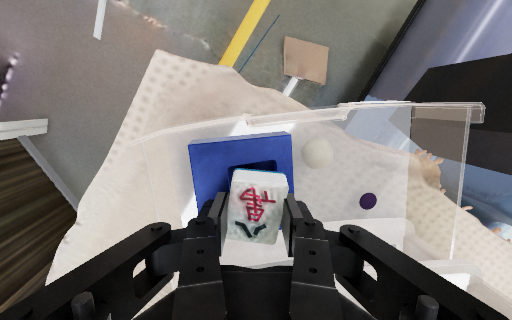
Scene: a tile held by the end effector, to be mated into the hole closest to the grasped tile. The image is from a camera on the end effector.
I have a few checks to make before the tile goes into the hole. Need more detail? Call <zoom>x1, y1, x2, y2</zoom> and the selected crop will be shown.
<zoom>190, 130, 310, 250</zoom>
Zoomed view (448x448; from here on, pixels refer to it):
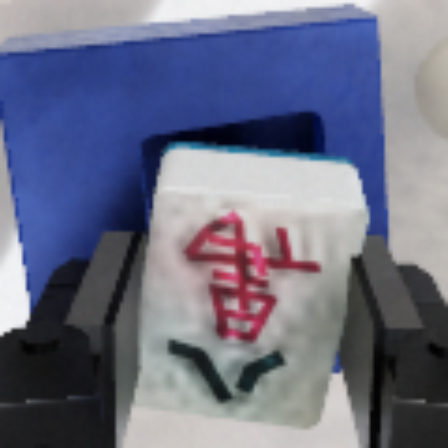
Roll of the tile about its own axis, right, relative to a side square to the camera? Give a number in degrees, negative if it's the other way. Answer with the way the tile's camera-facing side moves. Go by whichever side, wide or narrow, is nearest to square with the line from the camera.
9
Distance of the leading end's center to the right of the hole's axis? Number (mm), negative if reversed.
-0.5
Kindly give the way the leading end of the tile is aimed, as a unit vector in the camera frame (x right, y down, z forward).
[0.00, -0.37, 0.93]
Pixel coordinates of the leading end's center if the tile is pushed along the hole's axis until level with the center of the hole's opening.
(238, 235)
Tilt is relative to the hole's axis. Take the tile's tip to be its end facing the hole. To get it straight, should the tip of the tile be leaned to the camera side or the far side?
Lean it 7° to the far side.
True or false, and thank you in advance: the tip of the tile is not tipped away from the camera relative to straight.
True
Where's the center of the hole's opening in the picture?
(240, 234)
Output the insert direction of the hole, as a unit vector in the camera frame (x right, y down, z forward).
[-0.10, -0.23, 0.97]
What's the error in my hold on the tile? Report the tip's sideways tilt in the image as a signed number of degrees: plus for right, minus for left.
8°
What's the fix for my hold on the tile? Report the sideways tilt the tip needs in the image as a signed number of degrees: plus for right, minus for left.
-8°
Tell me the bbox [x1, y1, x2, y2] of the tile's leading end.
[136, 129, 358, 364]
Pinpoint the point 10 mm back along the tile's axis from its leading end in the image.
(243, 283)
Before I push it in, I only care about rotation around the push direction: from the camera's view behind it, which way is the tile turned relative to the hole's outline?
Clockwise
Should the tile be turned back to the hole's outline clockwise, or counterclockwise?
counterclockwise
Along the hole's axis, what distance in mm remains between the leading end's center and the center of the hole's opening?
9.0 mm
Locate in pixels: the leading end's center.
(243, 253)
